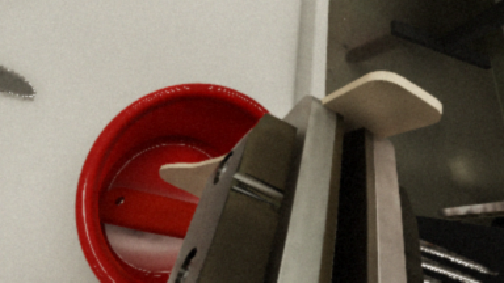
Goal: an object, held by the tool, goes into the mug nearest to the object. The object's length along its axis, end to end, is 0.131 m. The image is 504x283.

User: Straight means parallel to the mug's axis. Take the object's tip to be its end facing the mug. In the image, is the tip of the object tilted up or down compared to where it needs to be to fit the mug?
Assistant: up
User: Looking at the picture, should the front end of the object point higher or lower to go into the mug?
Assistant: lower
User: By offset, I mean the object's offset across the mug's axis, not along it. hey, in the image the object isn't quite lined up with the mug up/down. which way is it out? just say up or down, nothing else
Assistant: down
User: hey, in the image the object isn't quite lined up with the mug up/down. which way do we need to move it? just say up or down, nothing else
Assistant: up
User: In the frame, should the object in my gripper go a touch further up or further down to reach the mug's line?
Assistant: up
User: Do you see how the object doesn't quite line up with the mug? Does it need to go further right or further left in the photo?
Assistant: It needs to go further right.
